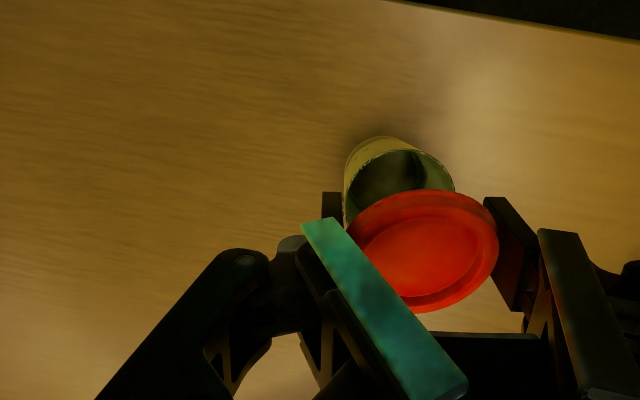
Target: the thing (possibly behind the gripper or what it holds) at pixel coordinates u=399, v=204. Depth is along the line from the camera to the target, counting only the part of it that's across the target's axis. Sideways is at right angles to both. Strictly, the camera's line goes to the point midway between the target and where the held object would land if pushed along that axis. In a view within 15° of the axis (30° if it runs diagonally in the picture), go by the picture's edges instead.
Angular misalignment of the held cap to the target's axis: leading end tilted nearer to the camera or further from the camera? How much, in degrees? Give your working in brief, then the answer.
Leading end at (416, 249)
10 mm back along its center line: (421, 271)
If it were straight, that would be at (421, 261)
The difference has a component of 10.4 px further from the camera
At about 2.91 px/mm, that's 10.4 / 2.91 = 3.6 mm
Its back end leans asin(3.6 / 10) = 21° that way, so its leading end points nearer to the camera
Final answer: Nearer, 21°
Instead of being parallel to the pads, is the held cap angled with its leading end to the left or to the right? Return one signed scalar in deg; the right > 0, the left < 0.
-1
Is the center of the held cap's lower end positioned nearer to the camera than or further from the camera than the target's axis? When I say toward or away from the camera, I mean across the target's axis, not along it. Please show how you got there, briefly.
Leading end at (416, 249), target at (399, 204)
Gap along the axis ≈ 34.4 mm
Pushed straight on, it lands at (403, 216)
Its miss has a component of 12.8 px further from the camera
Scale that way ≈ 2.36 px/mm
Offset = 12.8 / 2.36 = 5.4 mm
Final answer: Further
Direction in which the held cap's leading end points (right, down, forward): [-0.01, -0.61, 0.79]
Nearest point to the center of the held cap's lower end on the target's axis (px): (411, 235)
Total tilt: 22°
